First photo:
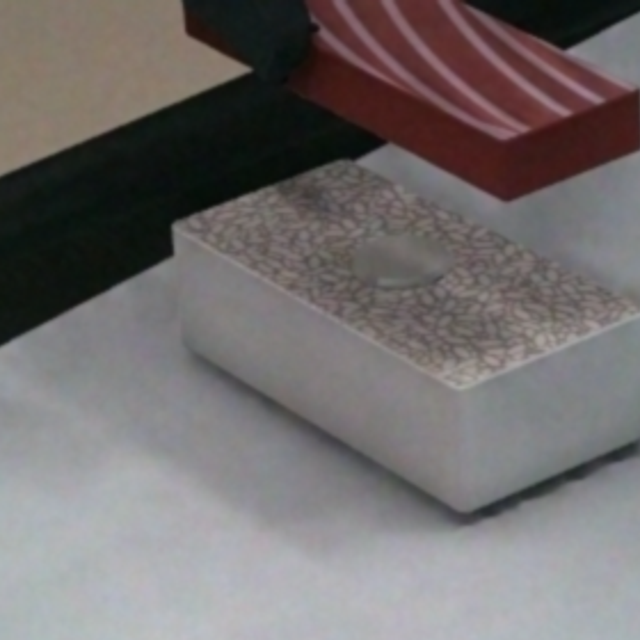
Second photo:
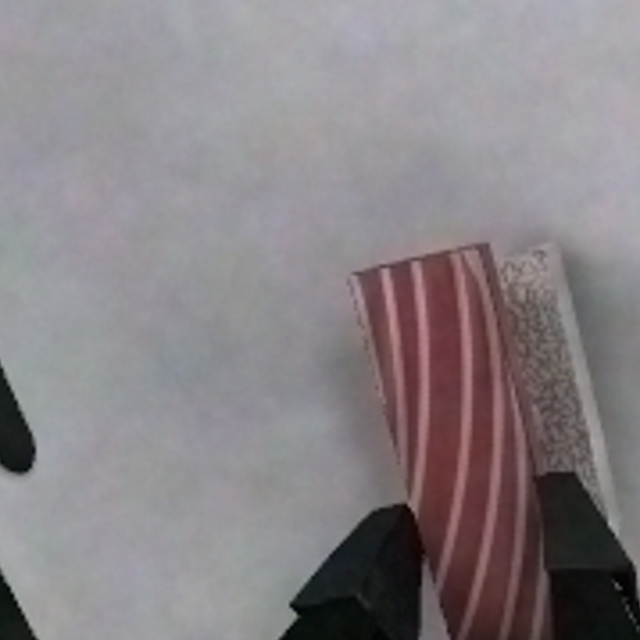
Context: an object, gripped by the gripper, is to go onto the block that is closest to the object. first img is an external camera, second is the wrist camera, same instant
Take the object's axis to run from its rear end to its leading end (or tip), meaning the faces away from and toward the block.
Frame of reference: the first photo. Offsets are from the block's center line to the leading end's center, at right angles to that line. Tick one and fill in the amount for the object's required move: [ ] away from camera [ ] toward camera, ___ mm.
Away from camera, 3 mm

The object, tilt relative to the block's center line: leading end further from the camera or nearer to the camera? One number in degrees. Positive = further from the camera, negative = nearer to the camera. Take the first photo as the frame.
+1
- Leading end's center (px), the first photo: x=405, y=90
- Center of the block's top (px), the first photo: x=401, y=256
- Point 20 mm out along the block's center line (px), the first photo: x=394, y=133
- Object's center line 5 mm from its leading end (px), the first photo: x=403, y=59
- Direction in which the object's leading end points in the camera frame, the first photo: [0.06, 0.87, 0.49]
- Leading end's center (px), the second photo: x=476, y=449
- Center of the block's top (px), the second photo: x=505, y=425
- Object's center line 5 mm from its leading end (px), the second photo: x=471, y=457
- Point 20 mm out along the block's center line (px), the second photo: x=487, y=454
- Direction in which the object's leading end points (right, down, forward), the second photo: [0.25, -0.19, 0.95]
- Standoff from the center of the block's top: 28 mm
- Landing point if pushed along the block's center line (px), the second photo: x=504, y=409
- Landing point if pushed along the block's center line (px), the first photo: x=413, y=266
